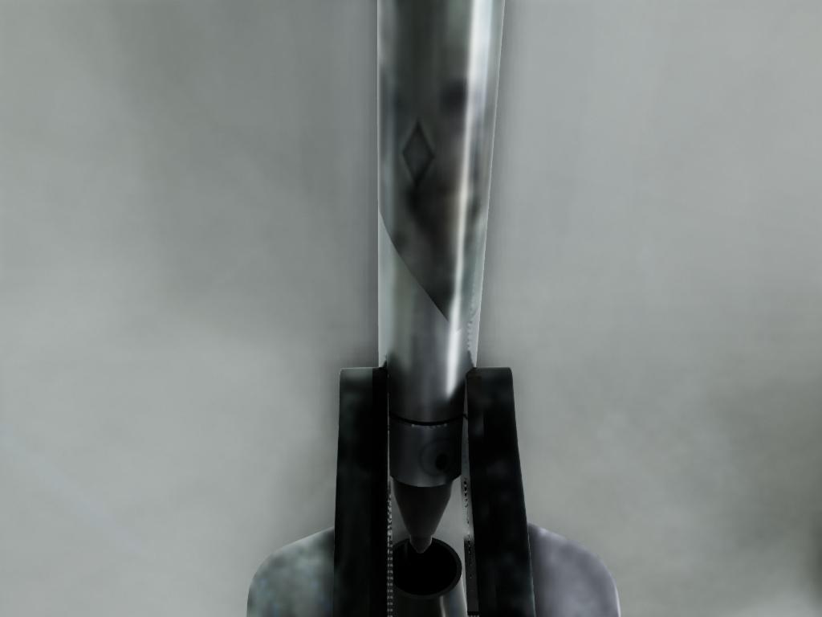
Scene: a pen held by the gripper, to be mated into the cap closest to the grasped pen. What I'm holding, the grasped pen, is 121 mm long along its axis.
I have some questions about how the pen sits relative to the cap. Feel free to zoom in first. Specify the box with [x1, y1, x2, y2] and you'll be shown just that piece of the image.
[290, 377, 530, 617]
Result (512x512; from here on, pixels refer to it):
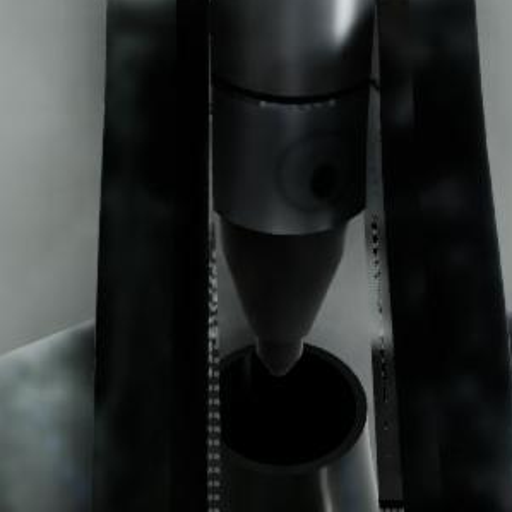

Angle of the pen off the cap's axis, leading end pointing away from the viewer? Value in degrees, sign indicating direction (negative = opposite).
2

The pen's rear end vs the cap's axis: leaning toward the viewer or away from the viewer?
toward

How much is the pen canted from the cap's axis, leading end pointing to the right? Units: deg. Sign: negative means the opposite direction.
-1

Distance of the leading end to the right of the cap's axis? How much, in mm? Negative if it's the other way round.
-0.4

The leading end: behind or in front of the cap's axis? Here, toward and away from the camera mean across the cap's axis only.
in front

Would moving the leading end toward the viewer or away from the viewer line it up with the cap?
away

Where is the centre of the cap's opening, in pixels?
(282, 404)

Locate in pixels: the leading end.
(278, 371)

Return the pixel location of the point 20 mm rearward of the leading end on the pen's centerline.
(284, 200)

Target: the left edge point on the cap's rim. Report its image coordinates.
(207, 403)

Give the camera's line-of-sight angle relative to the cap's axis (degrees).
42

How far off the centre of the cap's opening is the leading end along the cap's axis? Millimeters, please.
7.0 mm

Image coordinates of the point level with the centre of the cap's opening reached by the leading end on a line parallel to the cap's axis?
(277, 426)
